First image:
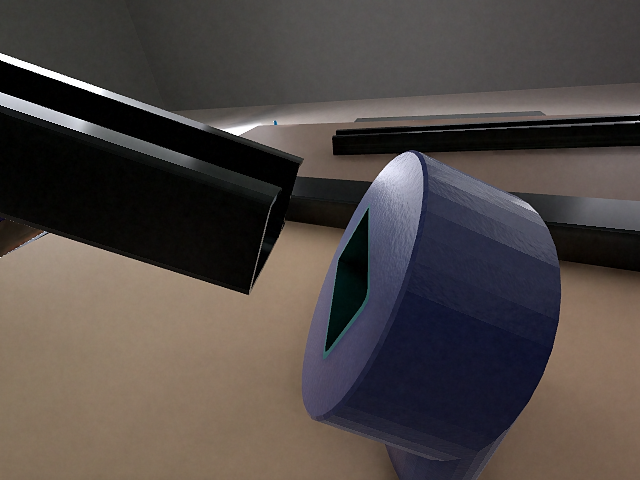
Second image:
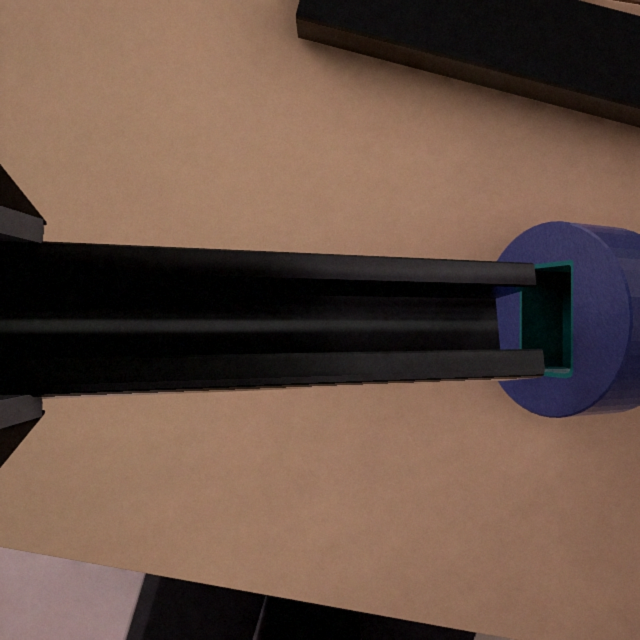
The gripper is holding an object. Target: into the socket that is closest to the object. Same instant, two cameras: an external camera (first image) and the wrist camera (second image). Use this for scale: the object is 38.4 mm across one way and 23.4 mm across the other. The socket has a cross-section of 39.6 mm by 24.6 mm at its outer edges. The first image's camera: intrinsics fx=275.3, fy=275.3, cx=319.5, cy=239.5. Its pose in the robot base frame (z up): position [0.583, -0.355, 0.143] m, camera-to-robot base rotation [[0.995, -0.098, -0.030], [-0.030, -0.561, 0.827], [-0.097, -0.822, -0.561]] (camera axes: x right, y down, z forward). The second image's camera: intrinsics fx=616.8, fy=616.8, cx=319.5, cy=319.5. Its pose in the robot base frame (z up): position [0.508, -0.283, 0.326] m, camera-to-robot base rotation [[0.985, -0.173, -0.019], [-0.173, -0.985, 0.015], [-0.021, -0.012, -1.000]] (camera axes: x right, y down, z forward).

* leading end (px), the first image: [280, 217]
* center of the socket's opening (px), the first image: [348, 273]
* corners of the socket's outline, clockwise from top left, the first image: [368, 206], [367, 297], [323, 355], [338, 259]
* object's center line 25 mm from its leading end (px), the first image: [184, 185]
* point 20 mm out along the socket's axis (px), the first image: [284, 247]
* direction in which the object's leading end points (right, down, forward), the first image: [0.95, 0.31, 0.06]
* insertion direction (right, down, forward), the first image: [0.92, 0.37, 0.10]
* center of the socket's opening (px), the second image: [545, 319]
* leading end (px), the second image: [516, 323]
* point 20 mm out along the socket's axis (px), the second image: [504, 318]
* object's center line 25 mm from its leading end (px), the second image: [455, 323]
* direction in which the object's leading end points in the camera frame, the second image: [0.93, 0.00, 0.36]
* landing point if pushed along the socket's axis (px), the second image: [566, 324]
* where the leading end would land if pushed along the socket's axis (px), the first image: [364, 252]
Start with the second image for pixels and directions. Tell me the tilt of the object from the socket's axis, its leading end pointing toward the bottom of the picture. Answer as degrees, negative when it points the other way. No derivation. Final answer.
-0.5
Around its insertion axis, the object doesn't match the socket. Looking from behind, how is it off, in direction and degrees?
Counter-clockwise by 8.0°
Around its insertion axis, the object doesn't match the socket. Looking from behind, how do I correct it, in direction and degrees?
Clockwise by 8.0°
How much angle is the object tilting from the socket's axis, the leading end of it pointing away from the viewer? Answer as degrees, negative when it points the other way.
-4.4
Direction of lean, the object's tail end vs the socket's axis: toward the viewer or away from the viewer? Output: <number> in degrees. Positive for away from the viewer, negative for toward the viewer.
+4.4
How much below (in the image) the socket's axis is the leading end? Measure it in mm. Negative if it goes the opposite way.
+1.7
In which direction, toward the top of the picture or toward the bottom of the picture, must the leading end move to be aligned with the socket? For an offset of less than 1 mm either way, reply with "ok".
up
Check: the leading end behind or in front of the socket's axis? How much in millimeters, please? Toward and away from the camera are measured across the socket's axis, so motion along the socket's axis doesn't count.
10.3 mm in front
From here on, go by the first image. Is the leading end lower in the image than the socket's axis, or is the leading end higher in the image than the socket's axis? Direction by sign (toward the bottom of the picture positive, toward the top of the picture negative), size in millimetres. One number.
-7.0
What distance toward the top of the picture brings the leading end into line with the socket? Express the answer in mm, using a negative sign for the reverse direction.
-7.0
